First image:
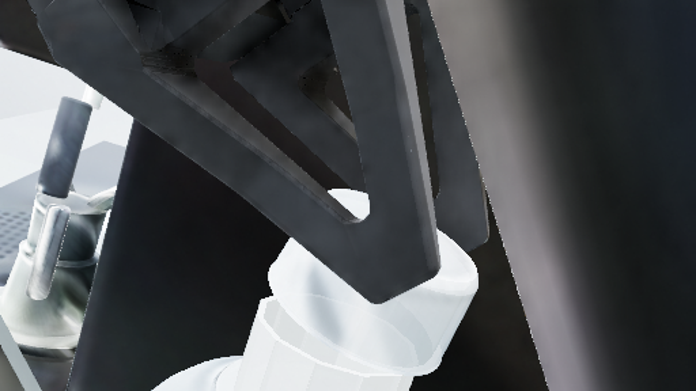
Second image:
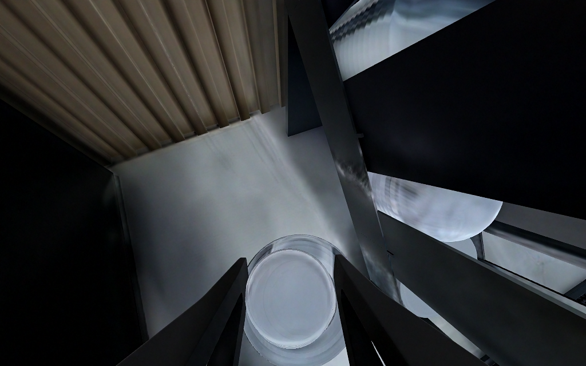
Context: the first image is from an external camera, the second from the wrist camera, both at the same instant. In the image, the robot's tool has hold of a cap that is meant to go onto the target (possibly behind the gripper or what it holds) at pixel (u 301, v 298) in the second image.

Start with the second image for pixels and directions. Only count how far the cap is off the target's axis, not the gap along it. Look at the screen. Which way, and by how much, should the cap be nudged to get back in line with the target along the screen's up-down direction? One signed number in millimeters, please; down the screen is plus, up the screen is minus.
+0.6 mm
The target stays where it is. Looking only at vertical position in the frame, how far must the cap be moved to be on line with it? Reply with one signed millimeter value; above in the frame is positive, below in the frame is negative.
-0.6 mm
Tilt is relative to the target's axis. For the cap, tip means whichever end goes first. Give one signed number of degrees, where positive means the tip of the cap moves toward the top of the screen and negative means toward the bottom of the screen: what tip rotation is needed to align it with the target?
10
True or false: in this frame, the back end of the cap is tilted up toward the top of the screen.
True
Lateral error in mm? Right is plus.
-5.5 mm
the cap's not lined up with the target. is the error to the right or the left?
to the left
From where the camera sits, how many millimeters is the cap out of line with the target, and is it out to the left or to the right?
5.5 mm, to the left
